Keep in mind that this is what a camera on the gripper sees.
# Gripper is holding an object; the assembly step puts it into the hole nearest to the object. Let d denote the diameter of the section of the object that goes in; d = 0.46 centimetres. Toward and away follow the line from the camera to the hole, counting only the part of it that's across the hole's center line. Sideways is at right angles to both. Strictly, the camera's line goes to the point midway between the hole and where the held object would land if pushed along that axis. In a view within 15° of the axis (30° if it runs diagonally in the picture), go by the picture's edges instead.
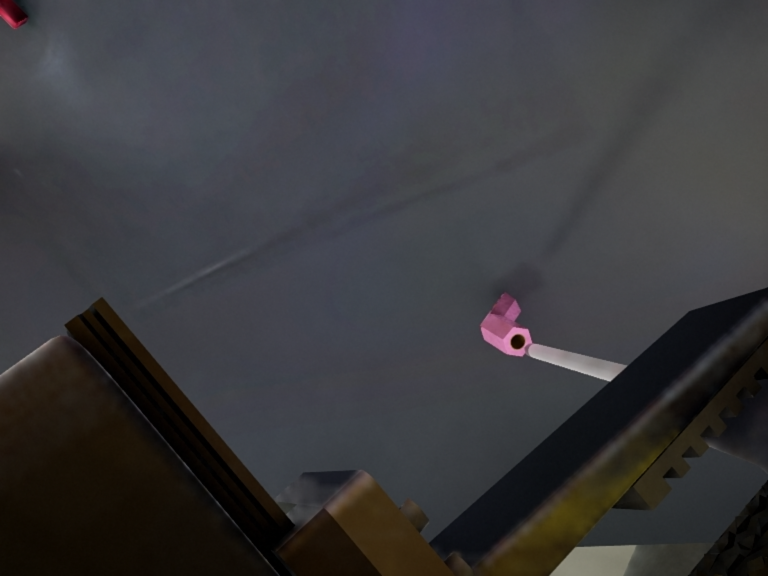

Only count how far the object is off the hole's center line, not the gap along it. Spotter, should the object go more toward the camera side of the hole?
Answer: No

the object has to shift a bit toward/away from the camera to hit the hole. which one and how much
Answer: away, 1.7 mm

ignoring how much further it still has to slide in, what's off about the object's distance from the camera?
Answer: it's too close

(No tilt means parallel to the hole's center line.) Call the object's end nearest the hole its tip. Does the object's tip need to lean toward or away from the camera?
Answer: It needs to lean toward the camera.

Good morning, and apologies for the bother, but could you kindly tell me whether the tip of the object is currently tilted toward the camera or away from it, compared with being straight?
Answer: Away

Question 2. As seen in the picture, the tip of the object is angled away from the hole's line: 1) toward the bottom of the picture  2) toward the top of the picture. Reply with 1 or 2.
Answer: 1

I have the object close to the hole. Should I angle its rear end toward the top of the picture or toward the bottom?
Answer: Bottom

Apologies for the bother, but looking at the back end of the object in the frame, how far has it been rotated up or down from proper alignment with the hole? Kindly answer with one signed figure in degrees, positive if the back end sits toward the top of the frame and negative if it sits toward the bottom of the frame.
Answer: +3°
